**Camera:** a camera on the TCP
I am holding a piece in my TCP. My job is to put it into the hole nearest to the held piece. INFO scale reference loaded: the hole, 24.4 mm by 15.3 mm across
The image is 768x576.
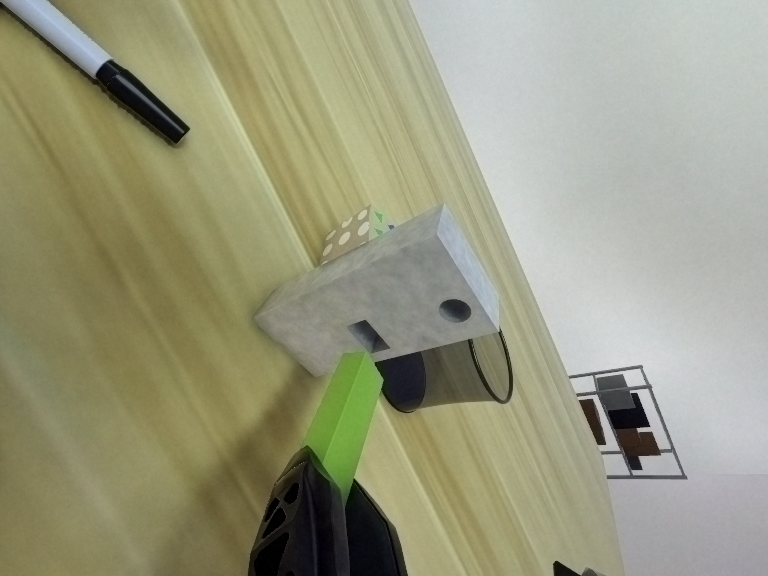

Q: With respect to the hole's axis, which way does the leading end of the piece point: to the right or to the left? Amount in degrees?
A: right, 1°
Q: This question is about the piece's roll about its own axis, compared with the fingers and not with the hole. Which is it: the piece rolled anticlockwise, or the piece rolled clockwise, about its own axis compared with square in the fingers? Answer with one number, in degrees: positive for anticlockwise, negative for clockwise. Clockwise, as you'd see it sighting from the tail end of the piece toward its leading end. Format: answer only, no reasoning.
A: -12
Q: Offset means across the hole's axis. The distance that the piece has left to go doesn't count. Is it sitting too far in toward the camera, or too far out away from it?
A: Too far out away from it
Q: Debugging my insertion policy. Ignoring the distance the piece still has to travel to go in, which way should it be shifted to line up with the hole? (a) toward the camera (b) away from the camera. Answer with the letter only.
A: a
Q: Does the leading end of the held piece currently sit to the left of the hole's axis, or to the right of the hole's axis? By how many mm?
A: right, 3.5 mm
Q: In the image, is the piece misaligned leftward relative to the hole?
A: No
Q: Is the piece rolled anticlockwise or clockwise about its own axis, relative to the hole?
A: clockwise
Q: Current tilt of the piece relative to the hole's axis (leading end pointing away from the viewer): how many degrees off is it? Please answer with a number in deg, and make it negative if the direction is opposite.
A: 1
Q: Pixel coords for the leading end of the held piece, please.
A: (364, 366)
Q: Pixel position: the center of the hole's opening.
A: (368, 337)
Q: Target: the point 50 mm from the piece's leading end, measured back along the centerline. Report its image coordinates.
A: (327, 462)
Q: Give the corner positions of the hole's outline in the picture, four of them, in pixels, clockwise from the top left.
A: (344, 326), (365, 319), (390, 348), (370, 353)
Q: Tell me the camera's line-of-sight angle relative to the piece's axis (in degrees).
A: 56°
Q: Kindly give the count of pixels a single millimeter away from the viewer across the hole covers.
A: 1.1
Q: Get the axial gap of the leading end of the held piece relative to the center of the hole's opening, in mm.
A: 16.7 mm
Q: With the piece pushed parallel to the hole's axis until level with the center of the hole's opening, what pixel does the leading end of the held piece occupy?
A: (372, 342)
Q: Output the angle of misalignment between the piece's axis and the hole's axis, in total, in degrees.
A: 1°
